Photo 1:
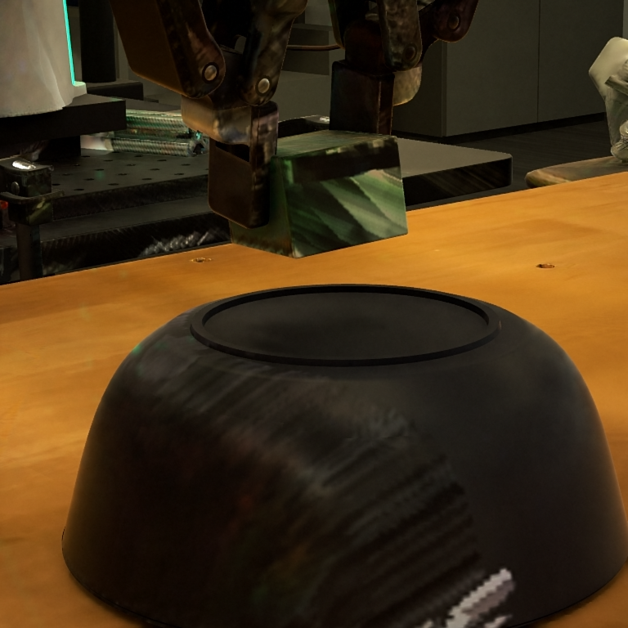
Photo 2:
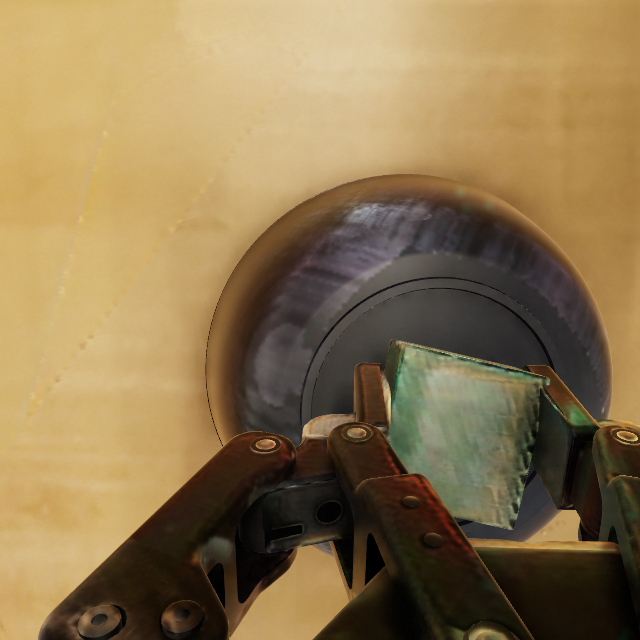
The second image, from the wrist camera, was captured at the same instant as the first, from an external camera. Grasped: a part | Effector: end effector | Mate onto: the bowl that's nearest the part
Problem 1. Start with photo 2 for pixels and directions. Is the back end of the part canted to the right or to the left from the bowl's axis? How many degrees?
left, 3.4°
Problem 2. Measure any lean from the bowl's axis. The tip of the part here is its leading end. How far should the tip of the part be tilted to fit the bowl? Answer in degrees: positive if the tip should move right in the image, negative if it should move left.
-3.4°
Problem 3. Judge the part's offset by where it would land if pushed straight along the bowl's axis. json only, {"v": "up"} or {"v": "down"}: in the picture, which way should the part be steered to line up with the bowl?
{"v": "down"}
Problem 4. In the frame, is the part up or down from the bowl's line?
It's up from the line in the frame.
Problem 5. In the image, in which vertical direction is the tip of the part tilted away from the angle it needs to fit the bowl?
Down
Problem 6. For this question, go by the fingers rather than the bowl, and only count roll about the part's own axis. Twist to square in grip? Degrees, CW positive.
-11.5°
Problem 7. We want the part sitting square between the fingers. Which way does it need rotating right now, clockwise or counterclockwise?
It needs rotating counterclockwise, by 11.5°.
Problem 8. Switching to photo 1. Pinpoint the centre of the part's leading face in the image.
(318, 239)
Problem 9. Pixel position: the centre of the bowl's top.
(343, 325)
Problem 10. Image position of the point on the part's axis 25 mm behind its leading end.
(308, 154)
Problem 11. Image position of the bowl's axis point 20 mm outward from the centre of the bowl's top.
(342, 258)
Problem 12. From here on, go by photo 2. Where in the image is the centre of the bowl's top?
(431, 411)
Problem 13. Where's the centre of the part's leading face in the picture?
(437, 417)
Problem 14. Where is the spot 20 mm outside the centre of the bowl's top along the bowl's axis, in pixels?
(445, 430)
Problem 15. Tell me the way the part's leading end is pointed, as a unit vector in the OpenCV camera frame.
[0.02, -0.05, 1.00]
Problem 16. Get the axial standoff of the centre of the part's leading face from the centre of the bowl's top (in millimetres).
25 mm
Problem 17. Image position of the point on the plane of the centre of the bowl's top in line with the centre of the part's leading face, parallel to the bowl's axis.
(420, 395)
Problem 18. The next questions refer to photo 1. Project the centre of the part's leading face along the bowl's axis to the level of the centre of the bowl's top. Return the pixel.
(319, 324)
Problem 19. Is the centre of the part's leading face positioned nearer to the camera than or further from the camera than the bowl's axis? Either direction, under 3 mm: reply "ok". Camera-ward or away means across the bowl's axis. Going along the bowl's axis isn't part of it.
ok
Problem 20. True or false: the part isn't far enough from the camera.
False
